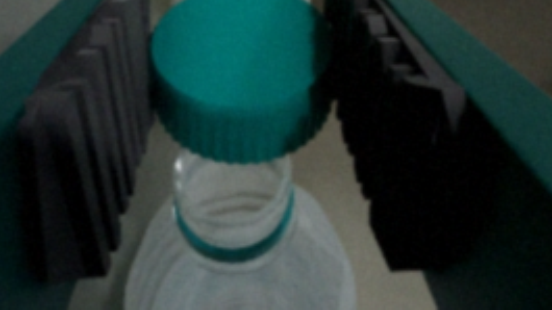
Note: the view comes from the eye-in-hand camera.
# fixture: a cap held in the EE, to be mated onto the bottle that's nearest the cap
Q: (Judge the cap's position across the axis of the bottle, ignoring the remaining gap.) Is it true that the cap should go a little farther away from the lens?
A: Yes

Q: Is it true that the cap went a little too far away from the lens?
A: No

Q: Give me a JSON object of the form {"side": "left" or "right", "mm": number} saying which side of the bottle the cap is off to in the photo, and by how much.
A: {"side": "right", "mm": 3}
